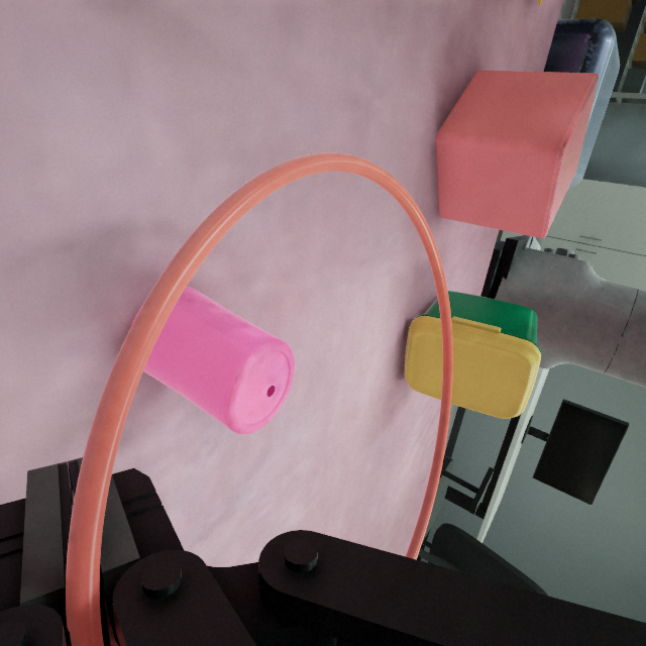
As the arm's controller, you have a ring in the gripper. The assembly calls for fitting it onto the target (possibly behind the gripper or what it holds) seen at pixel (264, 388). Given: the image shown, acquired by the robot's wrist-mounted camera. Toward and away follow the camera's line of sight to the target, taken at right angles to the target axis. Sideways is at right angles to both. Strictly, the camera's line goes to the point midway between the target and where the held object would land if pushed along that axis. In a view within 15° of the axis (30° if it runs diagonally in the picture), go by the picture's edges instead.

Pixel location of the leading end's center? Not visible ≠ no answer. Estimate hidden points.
x=349, y=441
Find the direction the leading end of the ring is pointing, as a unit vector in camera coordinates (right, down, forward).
[-0.82, -0.09, 0.57]
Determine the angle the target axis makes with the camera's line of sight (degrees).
57.1 degrees
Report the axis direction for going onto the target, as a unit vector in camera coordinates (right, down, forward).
[-0.81, -0.31, 0.49]
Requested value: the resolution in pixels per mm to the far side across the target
2.0
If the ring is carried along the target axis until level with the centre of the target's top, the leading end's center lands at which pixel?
x=280, y=404
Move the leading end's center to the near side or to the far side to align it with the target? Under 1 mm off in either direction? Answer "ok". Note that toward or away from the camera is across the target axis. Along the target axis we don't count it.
near side
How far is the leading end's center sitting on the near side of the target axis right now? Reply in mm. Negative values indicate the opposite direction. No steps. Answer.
-12
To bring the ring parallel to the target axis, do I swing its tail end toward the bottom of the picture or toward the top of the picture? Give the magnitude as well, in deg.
down, 10.6 degrees
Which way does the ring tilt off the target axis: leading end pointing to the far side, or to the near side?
far side
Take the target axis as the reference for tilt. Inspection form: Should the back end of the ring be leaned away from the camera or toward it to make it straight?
The back end should be leaned 8.9° away from the camera.
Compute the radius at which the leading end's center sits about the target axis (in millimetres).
12 mm
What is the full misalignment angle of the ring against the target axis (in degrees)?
13.8 degrees
